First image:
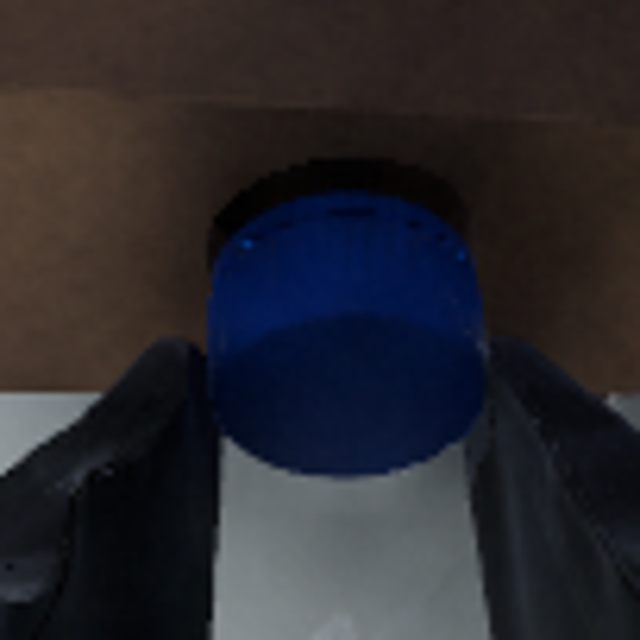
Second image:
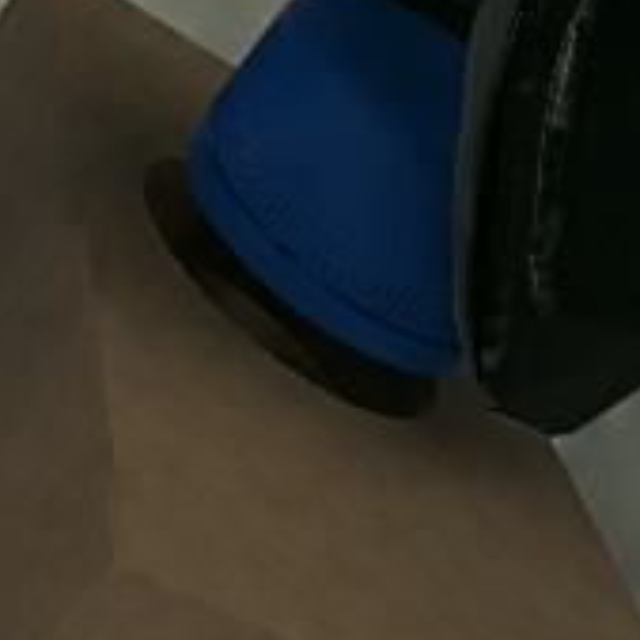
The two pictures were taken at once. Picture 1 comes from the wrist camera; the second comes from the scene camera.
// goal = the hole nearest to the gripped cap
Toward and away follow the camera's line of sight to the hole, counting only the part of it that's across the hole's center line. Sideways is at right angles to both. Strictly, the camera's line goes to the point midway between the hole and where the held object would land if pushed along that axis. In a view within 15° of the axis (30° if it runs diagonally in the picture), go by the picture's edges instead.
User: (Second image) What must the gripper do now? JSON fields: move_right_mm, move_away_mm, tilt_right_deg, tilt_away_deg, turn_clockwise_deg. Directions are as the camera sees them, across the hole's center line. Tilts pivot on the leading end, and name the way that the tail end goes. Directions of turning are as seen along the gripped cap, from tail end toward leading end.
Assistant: {"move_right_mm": -0.5, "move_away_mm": -0.3, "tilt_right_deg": 1, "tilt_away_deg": 5, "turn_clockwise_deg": 0}
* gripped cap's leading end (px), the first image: (345, 289)
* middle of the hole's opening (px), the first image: (342, 251)
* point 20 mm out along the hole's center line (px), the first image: (358, 404)
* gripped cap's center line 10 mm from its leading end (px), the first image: (348, 361)
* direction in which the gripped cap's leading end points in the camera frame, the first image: [-0.05, -0.74, 0.67]
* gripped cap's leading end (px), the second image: (335, 240)
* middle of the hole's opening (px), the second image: (292, 281)
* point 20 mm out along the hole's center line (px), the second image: (453, 94)
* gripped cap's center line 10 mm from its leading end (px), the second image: (411, 148)
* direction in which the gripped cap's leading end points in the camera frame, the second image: [-0.52, 0.72, 0.46]
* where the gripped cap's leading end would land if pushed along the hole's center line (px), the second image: (298, 284)
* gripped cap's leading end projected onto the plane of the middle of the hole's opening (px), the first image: (341, 254)
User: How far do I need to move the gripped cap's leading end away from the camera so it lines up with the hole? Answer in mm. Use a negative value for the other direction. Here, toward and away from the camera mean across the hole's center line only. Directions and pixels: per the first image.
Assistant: -1
